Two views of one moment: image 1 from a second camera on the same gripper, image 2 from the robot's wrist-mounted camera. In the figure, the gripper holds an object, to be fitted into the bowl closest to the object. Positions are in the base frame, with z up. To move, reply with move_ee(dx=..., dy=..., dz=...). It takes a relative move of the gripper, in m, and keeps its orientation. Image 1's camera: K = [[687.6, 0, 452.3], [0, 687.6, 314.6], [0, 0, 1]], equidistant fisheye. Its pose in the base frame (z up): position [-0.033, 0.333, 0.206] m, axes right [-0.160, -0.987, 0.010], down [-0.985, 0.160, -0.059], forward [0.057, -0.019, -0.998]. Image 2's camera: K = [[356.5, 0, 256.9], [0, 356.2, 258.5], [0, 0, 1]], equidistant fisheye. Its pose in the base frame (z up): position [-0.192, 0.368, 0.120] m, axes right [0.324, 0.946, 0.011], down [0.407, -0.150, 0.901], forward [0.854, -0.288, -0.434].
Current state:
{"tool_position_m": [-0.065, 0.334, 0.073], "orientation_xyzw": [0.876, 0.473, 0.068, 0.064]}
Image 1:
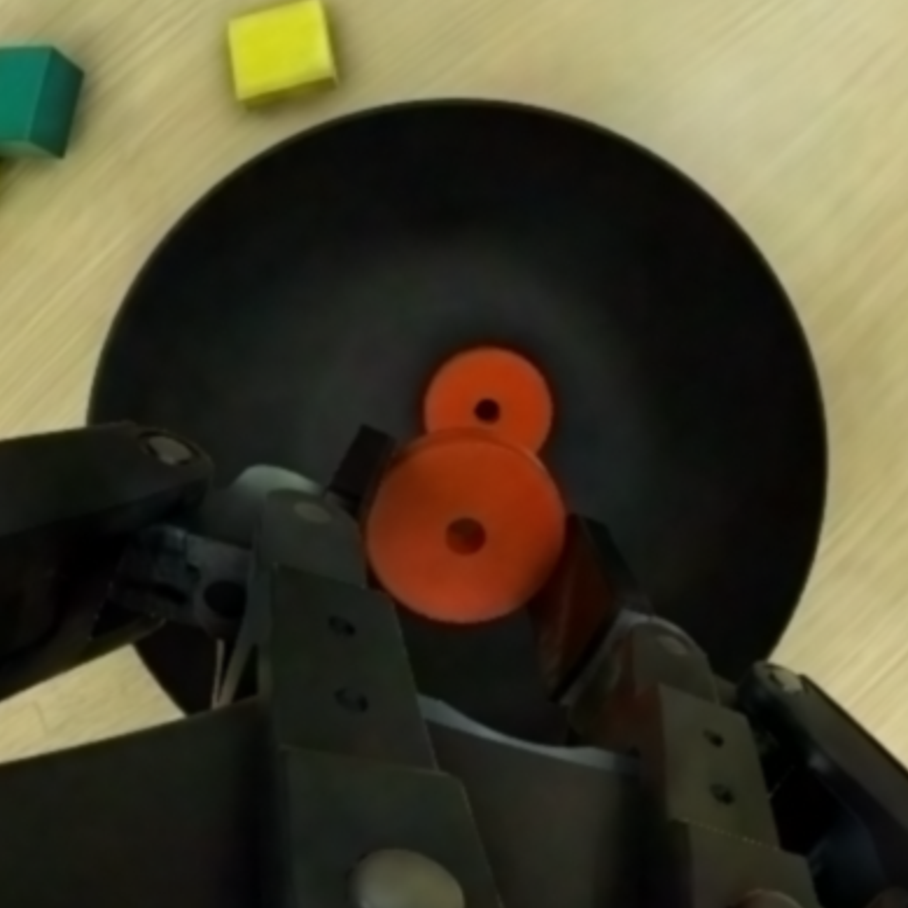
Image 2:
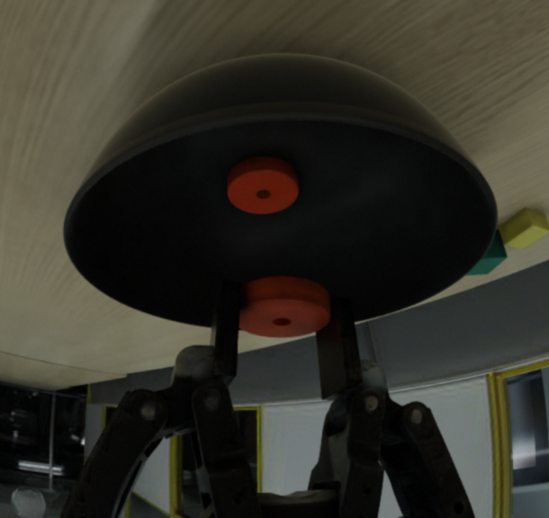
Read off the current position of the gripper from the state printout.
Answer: [-0.065, 0.334, 0.073]
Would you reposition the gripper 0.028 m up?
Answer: move_ee(dx=0.000, dy=0.000, dz=0.028)
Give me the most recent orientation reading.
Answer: [0.876, 0.473, 0.068, 0.064]
